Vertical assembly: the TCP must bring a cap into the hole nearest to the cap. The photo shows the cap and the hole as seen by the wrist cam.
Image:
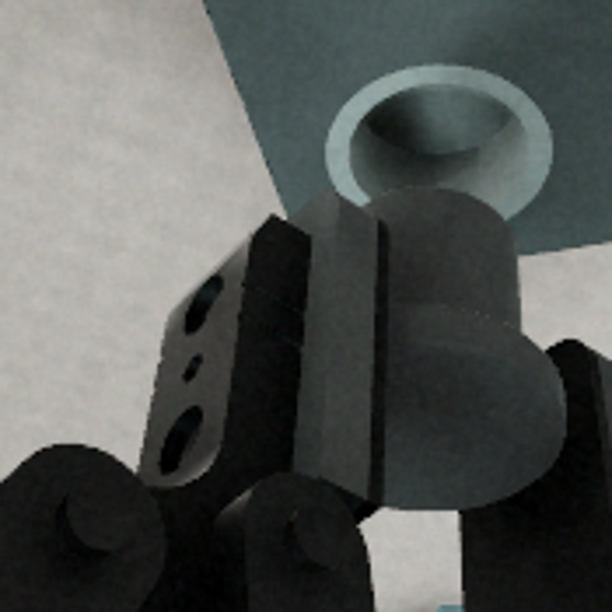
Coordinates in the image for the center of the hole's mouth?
[439, 156]
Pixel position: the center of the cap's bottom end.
[428, 244]
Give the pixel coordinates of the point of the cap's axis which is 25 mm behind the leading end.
[420, 417]
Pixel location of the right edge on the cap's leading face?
[517, 245]
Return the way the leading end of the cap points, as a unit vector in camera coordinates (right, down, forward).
[0.03, -0.71, 0.70]
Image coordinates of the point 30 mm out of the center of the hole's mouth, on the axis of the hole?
[445, 328]
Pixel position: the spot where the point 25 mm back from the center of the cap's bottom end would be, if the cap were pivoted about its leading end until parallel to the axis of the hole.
[432, 410]
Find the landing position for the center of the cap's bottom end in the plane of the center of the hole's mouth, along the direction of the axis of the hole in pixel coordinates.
[425, 146]
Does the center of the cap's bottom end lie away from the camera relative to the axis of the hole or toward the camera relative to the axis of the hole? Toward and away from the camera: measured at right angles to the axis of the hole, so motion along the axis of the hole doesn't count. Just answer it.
toward
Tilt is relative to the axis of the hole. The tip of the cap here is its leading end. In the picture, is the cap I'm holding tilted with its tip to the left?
No
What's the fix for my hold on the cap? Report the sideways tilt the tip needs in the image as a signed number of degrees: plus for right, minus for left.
-3°
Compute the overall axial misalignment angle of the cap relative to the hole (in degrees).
4 deg
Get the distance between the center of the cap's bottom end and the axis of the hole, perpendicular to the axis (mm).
2.4 mm
